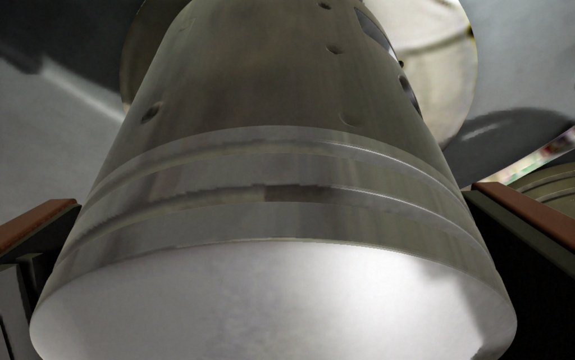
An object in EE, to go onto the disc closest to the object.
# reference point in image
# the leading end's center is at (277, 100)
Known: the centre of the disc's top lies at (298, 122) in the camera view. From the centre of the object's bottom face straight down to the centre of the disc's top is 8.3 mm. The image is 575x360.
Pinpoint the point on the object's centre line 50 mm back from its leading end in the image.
(277, 293)
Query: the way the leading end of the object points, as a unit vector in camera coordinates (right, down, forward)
[-0.02, -0.72, 0.69]
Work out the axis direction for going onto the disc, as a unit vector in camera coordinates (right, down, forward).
[-0.02, -0.78, 0.63]
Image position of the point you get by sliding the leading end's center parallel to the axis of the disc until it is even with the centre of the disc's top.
(277, 79)
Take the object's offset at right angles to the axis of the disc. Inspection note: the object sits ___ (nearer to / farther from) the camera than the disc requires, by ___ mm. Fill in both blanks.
Nearer to, 15 mm
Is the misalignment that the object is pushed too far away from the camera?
No
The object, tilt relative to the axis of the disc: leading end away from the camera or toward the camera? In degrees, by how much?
Away, 5°
